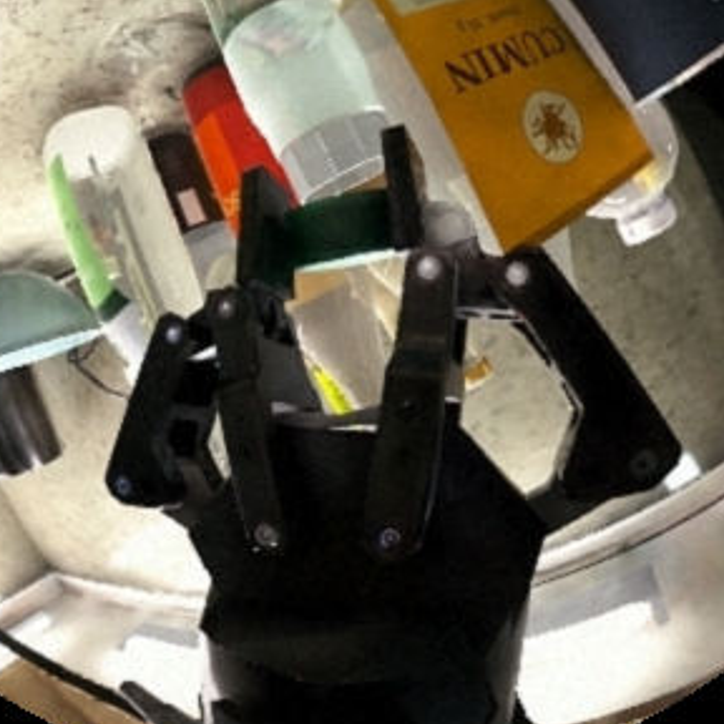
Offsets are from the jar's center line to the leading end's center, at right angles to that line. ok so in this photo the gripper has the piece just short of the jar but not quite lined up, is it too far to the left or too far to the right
too far to the left

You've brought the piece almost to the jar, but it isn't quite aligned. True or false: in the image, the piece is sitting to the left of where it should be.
True

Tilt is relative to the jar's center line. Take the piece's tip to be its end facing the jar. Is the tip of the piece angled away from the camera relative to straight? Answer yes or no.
yes

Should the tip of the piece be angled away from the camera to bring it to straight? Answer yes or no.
no

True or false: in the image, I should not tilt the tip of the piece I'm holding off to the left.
False

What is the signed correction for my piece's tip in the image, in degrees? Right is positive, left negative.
-14°
